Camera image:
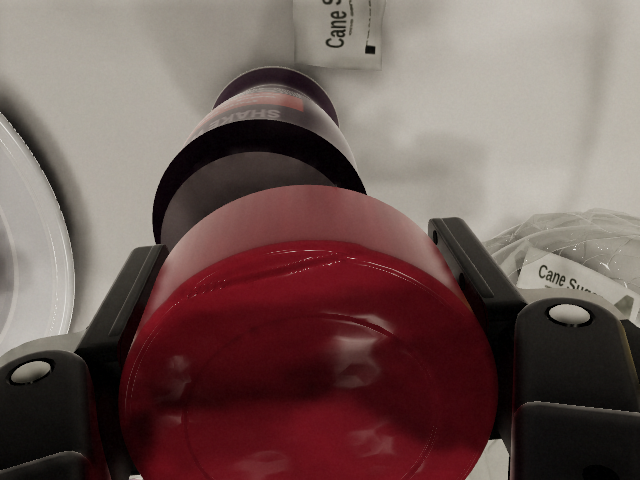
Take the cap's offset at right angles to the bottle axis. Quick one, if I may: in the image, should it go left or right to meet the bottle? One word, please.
left
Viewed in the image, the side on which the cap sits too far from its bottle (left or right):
Right
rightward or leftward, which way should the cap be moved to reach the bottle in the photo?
leftward
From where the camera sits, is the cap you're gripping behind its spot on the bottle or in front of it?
In front
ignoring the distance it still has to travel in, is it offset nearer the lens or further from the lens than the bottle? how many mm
nearer the lens, 1.3 mm
